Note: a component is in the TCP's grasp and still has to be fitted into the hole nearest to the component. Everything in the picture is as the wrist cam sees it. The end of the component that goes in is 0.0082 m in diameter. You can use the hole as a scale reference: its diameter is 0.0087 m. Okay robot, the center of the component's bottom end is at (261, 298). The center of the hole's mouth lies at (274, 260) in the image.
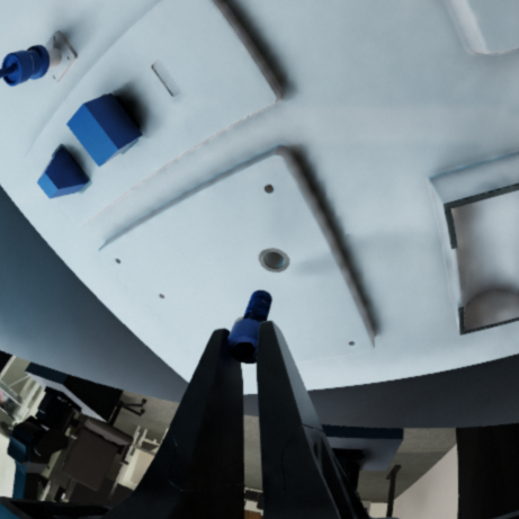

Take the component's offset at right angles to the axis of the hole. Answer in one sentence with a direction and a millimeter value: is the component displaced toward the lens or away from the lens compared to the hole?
It is displaced 5.2 mm away from the lens.
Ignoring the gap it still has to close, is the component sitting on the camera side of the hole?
No
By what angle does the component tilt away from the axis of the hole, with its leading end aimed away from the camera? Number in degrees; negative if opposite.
11
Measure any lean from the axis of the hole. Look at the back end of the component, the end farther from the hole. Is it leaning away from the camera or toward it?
Toward it
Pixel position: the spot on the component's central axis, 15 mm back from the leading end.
(254, 322)
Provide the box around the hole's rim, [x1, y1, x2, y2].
[263, 252, 284, 268]
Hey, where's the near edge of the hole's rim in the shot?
(276, 252)
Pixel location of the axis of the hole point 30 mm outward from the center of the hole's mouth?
(257, 315)
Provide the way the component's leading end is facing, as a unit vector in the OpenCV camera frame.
[0.22, -0.53, 0.82]
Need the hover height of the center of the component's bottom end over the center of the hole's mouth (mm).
17.1 mm
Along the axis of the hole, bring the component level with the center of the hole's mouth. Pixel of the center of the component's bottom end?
(270, 269)
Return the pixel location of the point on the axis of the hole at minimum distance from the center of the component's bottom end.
(265, 289)
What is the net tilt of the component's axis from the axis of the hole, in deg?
11°
